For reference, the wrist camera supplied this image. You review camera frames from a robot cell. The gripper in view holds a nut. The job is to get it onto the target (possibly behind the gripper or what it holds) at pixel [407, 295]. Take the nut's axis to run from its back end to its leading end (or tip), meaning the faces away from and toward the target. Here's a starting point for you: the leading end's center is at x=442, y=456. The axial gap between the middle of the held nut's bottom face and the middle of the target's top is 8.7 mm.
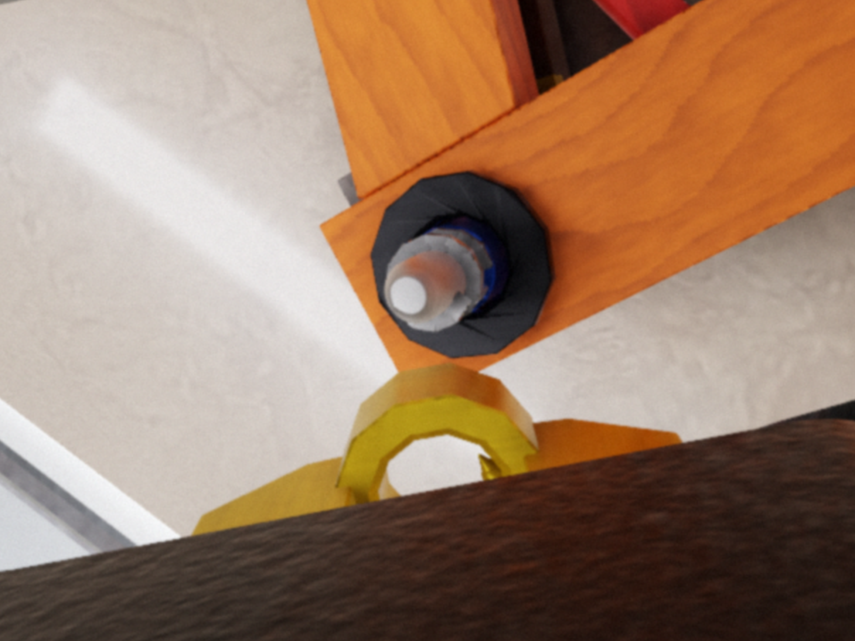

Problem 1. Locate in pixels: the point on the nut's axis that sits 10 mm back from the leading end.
x=442, y=486
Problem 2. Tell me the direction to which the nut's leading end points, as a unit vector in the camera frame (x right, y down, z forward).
[-0.01, -0.27, 0.96]
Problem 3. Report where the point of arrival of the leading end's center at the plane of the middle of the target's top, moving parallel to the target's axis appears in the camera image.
x=461, y=435
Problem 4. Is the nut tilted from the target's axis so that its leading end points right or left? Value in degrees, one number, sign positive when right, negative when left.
-16.0
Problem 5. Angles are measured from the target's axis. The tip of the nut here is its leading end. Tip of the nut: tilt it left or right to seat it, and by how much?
Right by 16.0°
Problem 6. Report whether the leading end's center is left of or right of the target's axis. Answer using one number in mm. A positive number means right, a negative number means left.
+7
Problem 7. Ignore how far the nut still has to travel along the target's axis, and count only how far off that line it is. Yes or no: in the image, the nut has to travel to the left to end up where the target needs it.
Yes
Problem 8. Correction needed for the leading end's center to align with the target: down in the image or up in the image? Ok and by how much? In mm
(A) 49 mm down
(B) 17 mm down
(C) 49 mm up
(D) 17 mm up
D
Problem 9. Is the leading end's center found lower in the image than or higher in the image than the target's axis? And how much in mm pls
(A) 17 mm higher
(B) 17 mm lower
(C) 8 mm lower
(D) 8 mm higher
B
